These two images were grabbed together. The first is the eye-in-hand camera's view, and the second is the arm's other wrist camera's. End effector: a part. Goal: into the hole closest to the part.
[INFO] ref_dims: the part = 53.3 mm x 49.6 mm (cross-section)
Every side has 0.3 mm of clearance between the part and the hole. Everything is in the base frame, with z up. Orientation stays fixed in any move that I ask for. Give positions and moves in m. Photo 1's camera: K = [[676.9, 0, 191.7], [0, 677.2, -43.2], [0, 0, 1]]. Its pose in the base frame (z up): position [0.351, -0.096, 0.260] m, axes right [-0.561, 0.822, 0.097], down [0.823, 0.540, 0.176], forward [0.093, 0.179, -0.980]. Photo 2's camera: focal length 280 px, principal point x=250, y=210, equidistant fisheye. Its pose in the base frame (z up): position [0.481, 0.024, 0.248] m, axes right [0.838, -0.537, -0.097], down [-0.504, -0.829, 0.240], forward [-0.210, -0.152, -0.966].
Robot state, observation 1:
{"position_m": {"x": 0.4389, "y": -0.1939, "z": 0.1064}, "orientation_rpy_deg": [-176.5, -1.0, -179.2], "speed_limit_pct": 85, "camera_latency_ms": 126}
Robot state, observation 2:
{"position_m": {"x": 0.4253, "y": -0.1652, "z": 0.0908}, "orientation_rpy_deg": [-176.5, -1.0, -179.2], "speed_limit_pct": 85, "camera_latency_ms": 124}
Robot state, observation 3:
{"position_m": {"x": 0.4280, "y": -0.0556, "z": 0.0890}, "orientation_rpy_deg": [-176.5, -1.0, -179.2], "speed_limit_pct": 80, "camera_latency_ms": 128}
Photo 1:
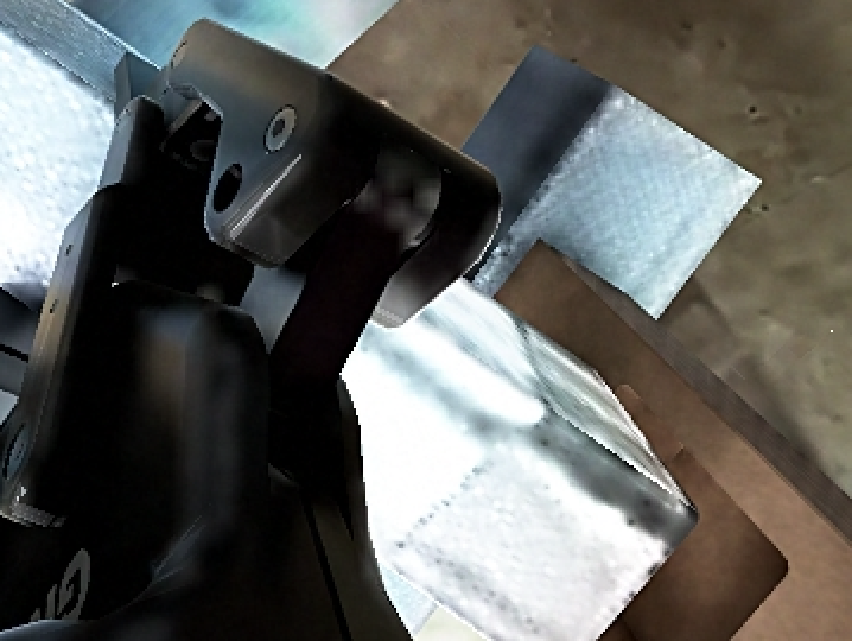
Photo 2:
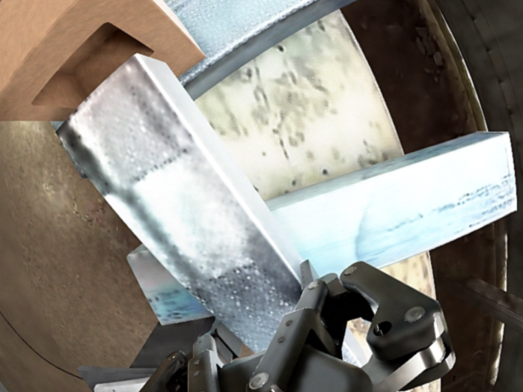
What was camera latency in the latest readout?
128 ms

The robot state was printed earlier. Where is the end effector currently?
{"x": 0.4280, "y": -0.0556, "z": 0.0890}
